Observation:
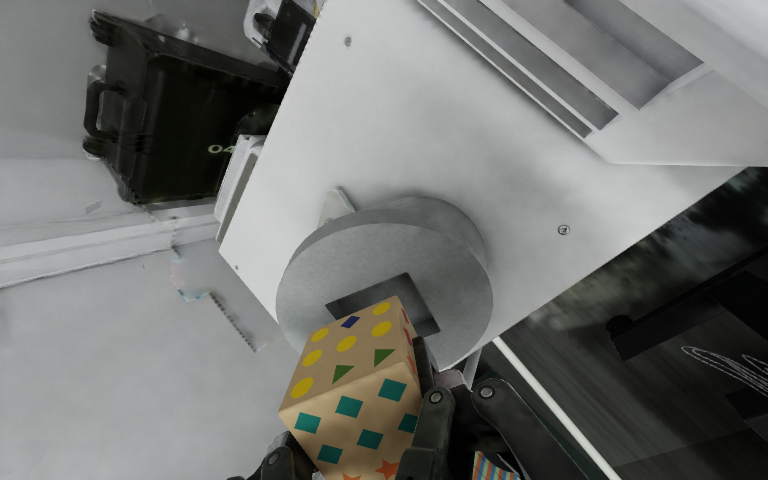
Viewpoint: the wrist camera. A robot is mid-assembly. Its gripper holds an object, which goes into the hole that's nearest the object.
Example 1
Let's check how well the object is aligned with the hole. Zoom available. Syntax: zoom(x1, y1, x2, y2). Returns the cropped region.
zoom(250, 190, 540, 480)
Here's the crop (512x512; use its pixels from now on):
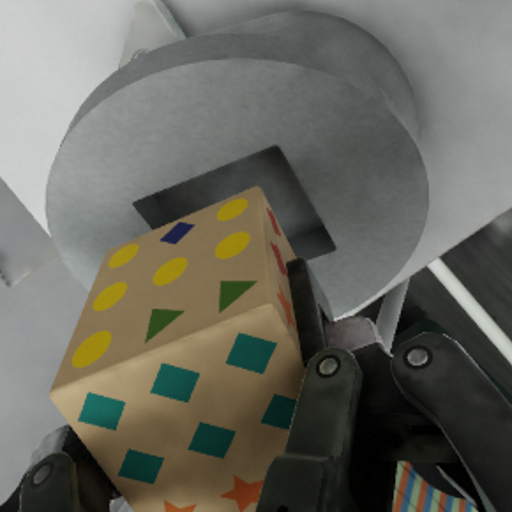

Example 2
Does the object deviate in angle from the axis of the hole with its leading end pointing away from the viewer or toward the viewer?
away

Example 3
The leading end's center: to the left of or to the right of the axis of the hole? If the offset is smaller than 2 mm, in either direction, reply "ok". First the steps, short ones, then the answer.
Leading end at (218, 283), hole at (238, 227)
Gap along the axis ≈ 25.8 mm
Pushed straight in, it lands at (218, 227)
Its miss has a component of 19.6 px to the left
Scale that way ≈ 2.55 px/mm
Offset = 19.6 / 2.55 = 7.7 mm
Final answer: left

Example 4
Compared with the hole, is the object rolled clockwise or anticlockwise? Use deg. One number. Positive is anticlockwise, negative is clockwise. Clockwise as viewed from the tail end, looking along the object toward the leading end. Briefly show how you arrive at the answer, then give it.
Across its leading end, its midline runs from (145, 313) to (294, 251)
Matched to the hole, that would run from (145, 314) to (293, 250)
So it's rolled about 1° clockwise
Final answer: -1

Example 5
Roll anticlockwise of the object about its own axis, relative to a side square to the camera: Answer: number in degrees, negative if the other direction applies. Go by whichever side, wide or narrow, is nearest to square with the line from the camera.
+28

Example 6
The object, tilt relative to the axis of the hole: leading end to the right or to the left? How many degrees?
right, 1°
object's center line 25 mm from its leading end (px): (216, 337)
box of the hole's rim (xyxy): [130, 143, 338, 295]
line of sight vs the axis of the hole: 46°
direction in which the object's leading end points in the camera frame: [-0.01, -0.28, 0.96]
